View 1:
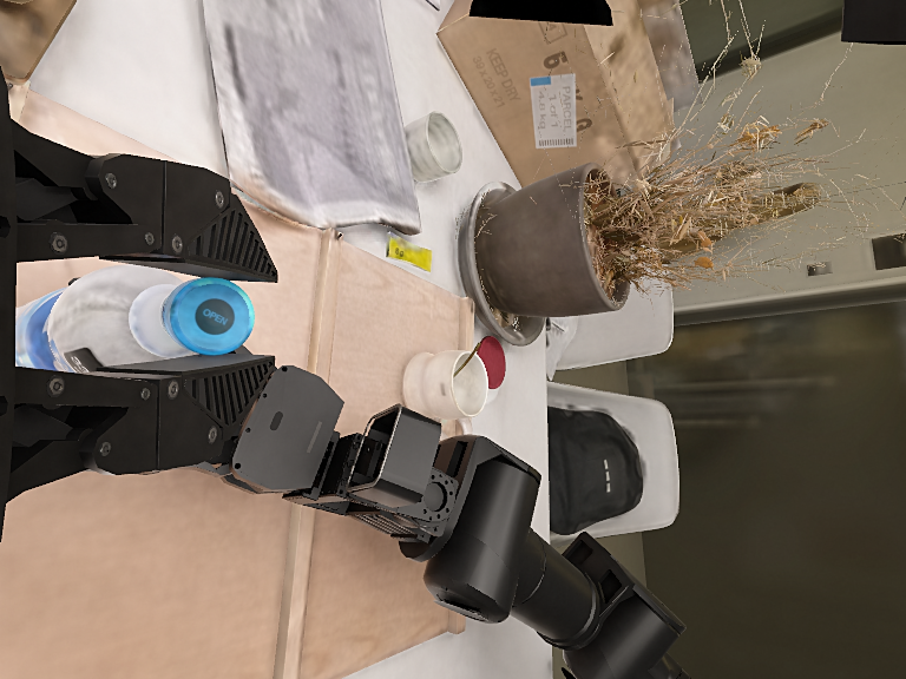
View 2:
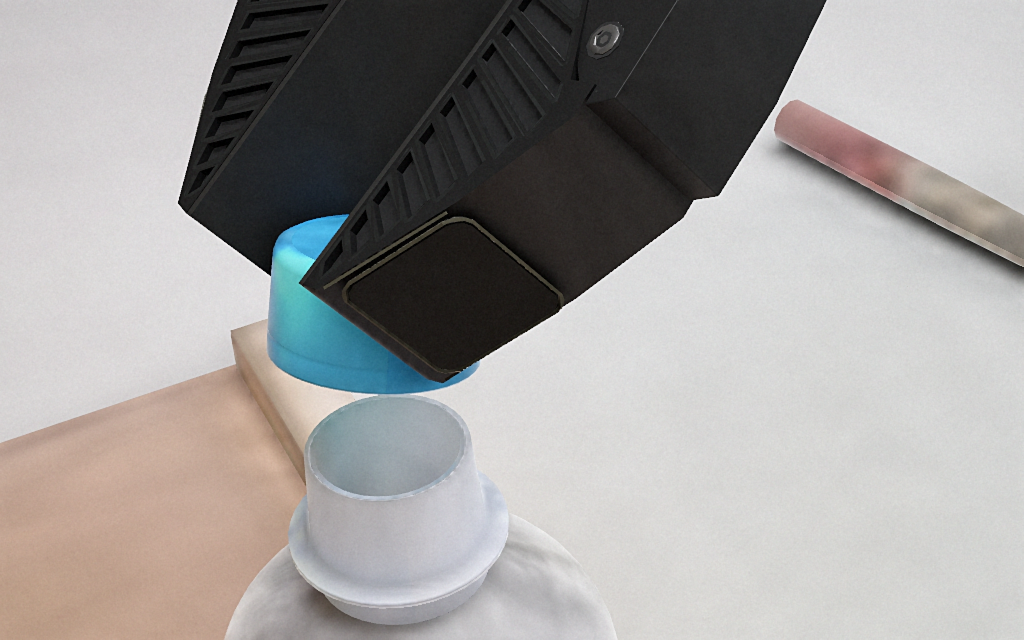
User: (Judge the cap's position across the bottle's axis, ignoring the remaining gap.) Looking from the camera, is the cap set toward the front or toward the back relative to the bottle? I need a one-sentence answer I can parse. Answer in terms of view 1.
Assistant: It is set toward the front.
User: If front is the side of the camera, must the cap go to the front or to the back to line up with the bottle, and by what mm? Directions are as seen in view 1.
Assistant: To the back, 1 mm.
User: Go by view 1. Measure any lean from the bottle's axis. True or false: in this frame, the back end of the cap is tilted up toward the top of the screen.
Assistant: False
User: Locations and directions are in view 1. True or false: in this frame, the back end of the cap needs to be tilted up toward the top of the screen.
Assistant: True
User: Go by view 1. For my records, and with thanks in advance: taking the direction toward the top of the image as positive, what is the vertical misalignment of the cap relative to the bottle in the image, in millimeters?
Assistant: -1 mm
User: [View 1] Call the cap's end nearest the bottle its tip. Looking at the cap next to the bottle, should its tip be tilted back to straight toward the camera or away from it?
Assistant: Its tip should be tilted back toward the camera.
